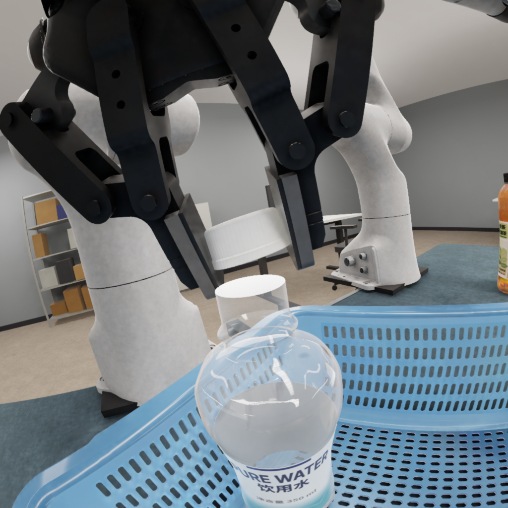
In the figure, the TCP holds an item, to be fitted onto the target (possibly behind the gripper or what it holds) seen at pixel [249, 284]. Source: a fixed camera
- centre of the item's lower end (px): [252, 256]
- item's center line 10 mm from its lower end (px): [243, 231]
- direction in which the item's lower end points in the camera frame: [0.32, 0.94, 0.10]
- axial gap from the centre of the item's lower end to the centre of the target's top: 8 mm
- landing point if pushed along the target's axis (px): [255, 276]
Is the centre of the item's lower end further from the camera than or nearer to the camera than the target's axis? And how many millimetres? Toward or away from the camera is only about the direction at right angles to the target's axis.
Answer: 10 mm further
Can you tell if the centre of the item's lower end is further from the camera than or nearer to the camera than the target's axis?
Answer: further
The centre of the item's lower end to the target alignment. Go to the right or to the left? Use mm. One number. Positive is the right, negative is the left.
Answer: -3
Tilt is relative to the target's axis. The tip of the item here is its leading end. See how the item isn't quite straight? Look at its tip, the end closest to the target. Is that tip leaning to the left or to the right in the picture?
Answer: Right
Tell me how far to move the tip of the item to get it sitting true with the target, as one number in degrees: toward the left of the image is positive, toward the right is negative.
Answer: 9°
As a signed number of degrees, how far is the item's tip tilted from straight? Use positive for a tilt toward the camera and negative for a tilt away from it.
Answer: +4°
